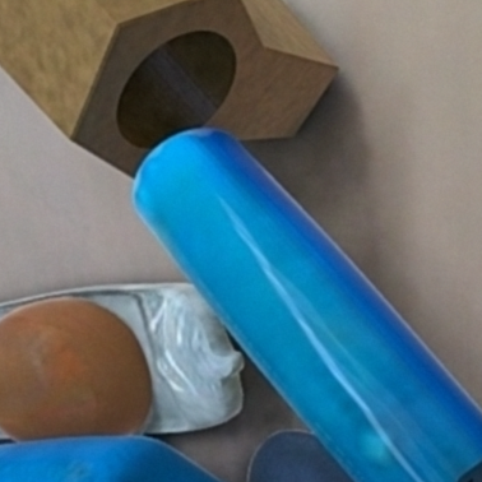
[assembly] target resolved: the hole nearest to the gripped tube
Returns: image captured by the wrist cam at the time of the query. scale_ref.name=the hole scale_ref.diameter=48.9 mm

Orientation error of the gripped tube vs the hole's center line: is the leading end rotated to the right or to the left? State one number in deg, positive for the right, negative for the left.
1
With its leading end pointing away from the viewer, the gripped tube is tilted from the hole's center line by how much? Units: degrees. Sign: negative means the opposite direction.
14
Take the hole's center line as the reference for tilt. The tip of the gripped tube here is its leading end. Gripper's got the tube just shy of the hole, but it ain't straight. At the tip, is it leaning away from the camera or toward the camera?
Away
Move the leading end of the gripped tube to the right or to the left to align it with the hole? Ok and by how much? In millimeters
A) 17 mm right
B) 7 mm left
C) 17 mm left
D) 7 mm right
A
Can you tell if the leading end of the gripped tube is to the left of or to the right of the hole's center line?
left
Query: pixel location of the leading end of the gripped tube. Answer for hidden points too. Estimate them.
[191, 180]
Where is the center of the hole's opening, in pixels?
[180, 94]
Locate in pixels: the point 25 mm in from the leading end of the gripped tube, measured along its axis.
[234, 230]
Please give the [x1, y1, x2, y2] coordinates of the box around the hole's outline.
[116, 30, 236, 148]
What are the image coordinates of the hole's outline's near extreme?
[149, 54]
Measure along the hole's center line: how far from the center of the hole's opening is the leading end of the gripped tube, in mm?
22 mm
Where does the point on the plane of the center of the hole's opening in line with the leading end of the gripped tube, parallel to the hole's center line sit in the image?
[144, 129]
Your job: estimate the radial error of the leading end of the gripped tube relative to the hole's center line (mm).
17
